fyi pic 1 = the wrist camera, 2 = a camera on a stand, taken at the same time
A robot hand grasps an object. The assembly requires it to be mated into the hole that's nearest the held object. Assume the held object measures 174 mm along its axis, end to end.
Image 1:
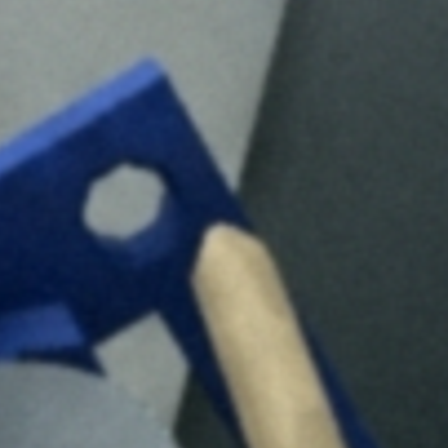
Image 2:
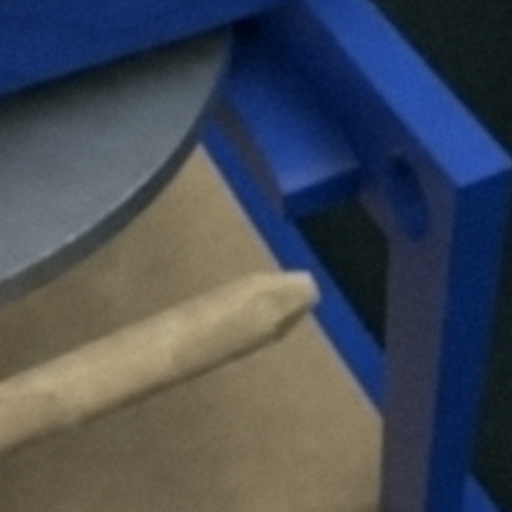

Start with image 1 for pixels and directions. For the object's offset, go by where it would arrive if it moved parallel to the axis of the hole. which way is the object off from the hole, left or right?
right

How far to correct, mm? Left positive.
6.2 mm

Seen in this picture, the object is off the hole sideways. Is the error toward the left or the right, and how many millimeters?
Toward the right, 6.2 mm

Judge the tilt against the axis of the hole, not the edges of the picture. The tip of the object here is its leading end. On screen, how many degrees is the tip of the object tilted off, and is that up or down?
16.9°, up

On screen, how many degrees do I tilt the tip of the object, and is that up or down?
16.9°, down

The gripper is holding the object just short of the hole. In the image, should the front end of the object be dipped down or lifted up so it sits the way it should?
down

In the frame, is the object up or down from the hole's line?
It's up from the line in the frame.

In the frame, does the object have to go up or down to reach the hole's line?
It has to go down in the frame.

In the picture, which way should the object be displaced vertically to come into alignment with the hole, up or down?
Down
